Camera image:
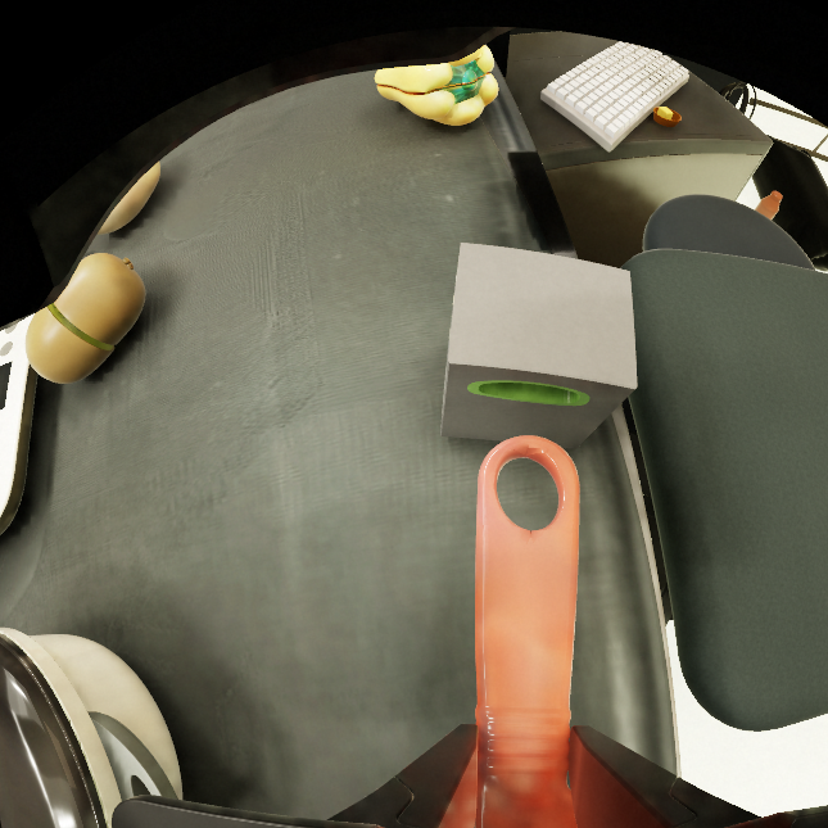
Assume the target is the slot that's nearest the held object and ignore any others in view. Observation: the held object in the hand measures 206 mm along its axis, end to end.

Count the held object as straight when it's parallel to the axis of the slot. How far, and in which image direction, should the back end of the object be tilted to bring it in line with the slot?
3.0° to the left

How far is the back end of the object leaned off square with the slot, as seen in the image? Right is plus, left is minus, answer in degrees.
3.0°

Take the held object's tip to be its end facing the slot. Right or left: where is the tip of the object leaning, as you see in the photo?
left

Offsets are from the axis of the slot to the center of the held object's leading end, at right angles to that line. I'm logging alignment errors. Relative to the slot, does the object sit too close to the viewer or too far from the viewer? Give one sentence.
It sits too close to the viewer.

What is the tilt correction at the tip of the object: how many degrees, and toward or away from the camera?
4.1° toward the camera
